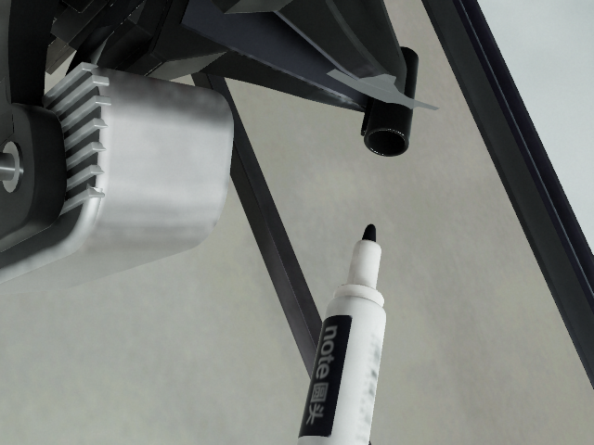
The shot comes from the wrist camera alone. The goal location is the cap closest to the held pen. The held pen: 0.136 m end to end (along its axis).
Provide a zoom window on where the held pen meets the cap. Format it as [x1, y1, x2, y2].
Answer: [230, 50, 550, 370]
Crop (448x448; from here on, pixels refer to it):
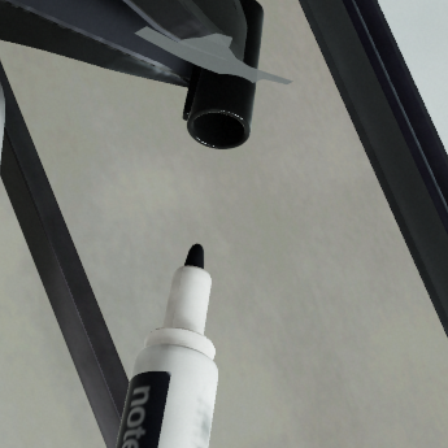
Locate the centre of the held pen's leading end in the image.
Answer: [197, 244]
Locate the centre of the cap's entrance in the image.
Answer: [218, 130]
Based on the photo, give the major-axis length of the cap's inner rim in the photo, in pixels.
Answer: 53
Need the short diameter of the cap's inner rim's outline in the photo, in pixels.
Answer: 32
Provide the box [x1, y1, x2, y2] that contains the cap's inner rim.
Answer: [191, 113, 244, 146]
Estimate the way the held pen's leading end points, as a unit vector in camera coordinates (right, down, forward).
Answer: [0.21, -0.80, 0.57]
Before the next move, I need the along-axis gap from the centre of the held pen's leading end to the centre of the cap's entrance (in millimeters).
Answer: 34.5
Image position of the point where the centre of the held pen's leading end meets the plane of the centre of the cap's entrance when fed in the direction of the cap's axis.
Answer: [223, 107]
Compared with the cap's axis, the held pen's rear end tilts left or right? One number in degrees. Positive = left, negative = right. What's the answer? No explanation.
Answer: 0
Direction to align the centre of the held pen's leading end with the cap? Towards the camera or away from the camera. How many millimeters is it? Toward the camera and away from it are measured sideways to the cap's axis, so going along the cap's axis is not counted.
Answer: 8.4 mm away
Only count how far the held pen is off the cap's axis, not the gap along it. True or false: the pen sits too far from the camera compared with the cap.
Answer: False
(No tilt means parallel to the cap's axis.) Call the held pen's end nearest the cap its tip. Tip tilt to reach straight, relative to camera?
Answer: 6° toward the camera.
